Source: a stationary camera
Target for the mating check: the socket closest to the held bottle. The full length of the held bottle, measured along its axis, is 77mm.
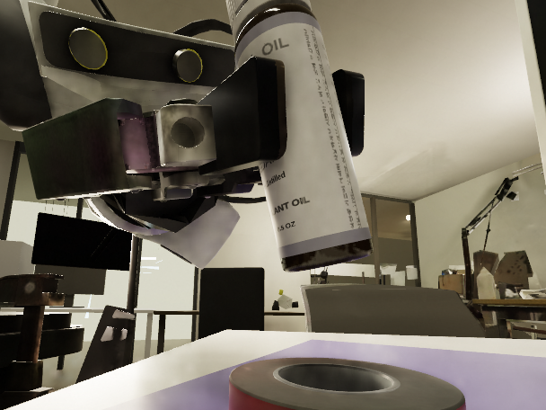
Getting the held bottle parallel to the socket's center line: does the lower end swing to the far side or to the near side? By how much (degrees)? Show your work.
If it were straight, the held bottle would be seen about 97° from end-on
It's seen about 87° from end-on
Its back end leans 97 - 87 = 10° to the near side, so its lower end points to the far side
=> near side, 10°
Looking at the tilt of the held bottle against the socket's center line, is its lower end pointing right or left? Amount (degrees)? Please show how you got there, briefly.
Lower end at (327, 264)
50 mm back along its center line: (284, 82)
If it were straight, that would be at (321, 92)
The difference has a component of 35.1 px left
At about 3.69 px/mm, that's 35.1 / 3.69 = 9.5 mm
Its back end leans asin(9.5 / 50) = 11° that way, so its lower end points right
=> right, 11°
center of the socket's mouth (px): (331, 375)
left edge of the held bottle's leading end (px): (284, 273)
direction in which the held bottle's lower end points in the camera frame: [0.22, 0.98, -0.05]
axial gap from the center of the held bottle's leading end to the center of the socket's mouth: 27.7 mm
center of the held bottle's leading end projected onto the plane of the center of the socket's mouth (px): (330, 376)
